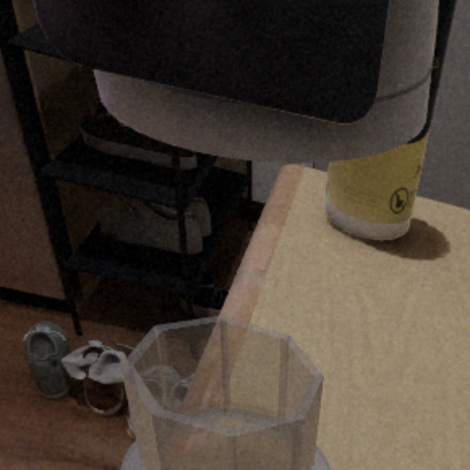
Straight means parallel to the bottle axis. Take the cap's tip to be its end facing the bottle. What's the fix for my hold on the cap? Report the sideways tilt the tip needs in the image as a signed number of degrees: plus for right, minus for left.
-6°

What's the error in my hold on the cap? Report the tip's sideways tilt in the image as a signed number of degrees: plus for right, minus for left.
6°

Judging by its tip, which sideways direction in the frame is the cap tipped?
Right

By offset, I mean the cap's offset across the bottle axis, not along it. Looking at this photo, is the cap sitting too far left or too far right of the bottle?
It's sitting too far right.

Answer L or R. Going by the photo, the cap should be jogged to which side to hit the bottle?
L

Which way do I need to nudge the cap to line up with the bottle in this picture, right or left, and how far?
Left, 5.1 mm

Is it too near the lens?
No

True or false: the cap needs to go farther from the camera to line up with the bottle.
False
